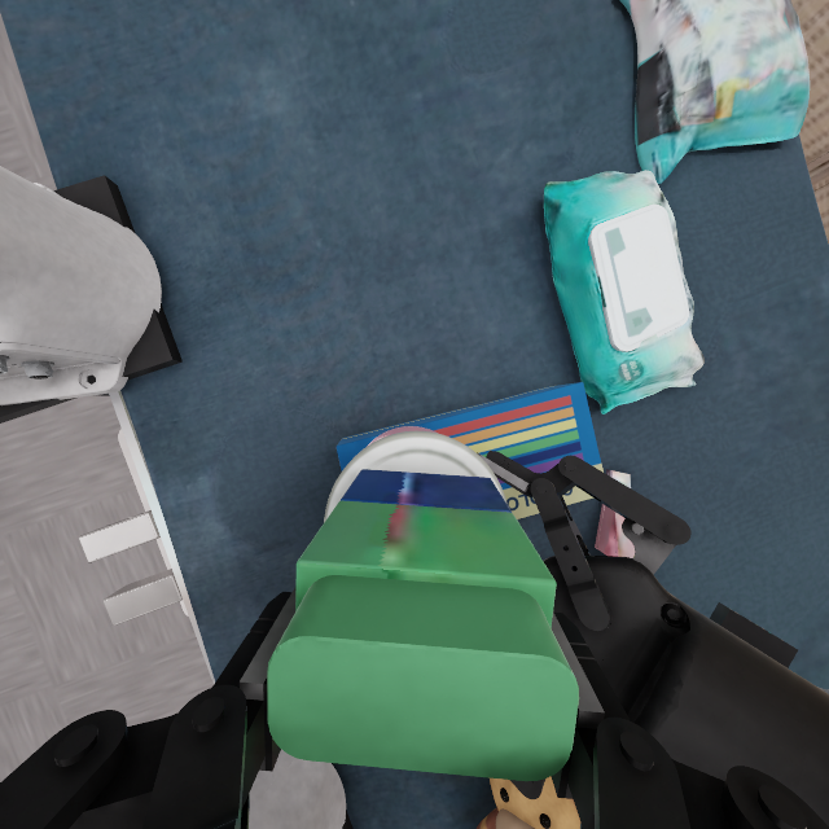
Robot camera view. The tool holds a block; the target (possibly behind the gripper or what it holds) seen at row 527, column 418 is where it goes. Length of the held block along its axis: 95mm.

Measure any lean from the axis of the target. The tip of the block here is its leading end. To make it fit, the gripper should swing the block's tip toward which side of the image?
Left
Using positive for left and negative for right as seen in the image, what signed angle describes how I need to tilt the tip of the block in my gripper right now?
6°
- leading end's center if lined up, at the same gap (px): (419, 533)
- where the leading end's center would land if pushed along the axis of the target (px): (420, 529)
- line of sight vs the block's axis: 27°
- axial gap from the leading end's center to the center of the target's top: 6.8 mm
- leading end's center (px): (421, 534)
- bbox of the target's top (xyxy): [324, 434, 509, 620]
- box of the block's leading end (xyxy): [356, 468, 491, 597]
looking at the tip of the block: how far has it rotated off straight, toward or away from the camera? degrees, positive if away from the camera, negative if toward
-5°
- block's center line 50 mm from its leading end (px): (419, 609)
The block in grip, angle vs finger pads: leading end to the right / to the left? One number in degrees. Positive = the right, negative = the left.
0
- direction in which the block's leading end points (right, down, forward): [0.04, -0.12, 0.99]
